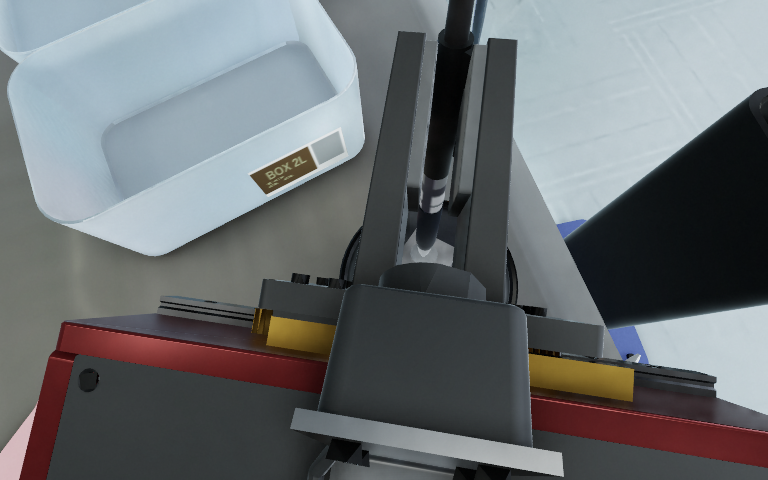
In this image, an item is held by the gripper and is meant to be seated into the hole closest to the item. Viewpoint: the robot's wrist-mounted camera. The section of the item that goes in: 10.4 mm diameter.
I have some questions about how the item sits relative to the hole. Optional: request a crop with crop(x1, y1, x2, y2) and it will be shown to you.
crop(380, 210, 480, 310)
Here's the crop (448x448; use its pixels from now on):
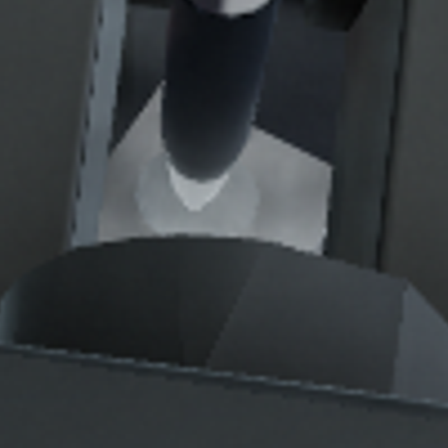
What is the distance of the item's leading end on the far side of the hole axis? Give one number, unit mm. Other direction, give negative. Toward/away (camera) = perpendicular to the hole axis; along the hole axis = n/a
-6
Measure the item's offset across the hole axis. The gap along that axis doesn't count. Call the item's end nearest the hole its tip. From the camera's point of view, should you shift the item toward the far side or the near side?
The far side
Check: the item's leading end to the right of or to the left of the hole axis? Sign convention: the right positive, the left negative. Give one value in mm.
0
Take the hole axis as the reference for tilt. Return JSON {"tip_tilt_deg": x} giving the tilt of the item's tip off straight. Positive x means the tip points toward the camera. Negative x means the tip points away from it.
{"tip_tilt_deg": -7}
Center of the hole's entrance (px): (197, 194)
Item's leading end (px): (193, 201)
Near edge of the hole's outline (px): (189, 247)
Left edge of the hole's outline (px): (136, 185)
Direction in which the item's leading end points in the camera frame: [0.03, 0.46, 0.89]
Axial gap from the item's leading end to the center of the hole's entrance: 8 mm
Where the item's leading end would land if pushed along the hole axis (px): (189, 233)
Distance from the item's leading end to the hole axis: 6 mm
